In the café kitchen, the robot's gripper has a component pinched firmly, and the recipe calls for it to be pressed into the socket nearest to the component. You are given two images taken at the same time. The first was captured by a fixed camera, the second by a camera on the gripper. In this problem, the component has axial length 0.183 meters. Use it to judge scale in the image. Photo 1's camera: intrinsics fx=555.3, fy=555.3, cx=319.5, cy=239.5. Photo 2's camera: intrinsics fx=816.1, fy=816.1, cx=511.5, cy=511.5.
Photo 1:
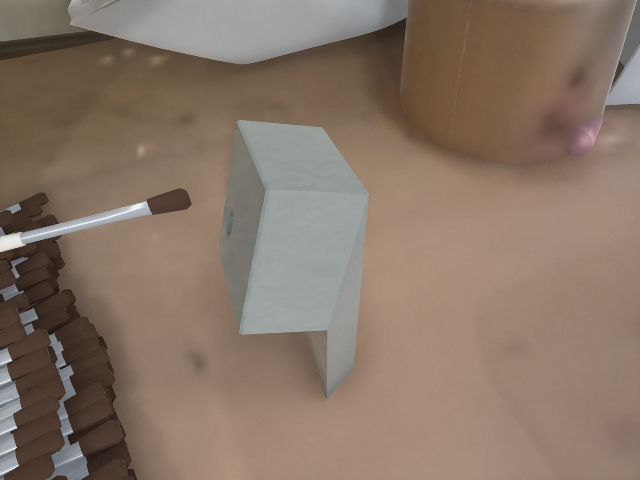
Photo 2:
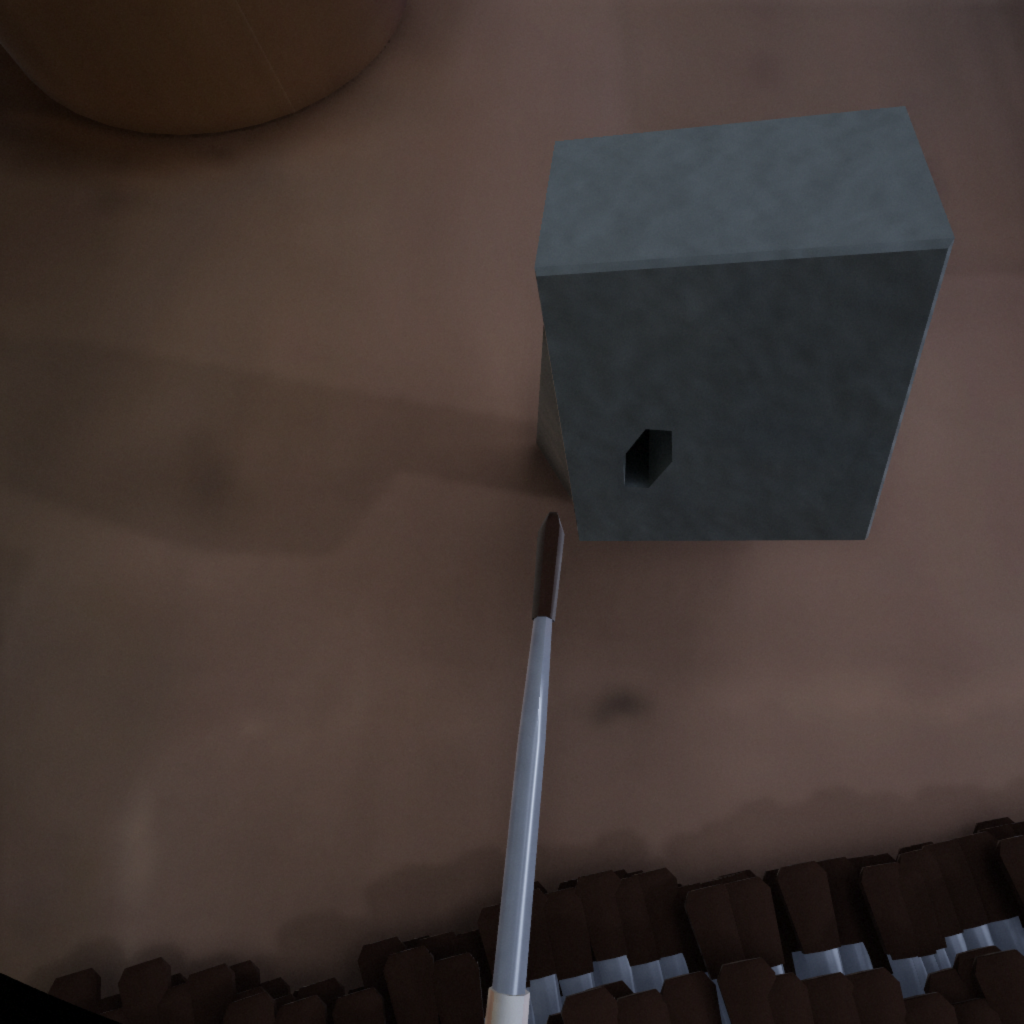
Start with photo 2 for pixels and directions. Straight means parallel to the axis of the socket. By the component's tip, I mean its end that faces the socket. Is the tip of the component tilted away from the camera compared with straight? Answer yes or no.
no

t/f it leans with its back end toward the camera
false

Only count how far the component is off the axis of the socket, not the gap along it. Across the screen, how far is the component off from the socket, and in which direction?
9.1 mm to the left

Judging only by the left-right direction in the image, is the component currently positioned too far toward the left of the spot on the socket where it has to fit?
Yes

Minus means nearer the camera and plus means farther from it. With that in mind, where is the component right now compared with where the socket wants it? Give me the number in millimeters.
-0.8 mm

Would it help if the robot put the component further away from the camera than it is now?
Yes
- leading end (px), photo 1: (189, 197)
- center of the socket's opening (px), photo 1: (229, 223)
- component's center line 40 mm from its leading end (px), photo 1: (27, 237)
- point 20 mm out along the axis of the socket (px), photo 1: (144, 221)
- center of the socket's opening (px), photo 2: (647, 459)
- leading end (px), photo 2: (552, 518)
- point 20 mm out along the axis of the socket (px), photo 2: (644, 627)
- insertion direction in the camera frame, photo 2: [0.11, -0.78, 0.61]
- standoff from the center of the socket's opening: 9.0 mm
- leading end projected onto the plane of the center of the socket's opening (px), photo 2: (559, 450)
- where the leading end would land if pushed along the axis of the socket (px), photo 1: (225, 198)
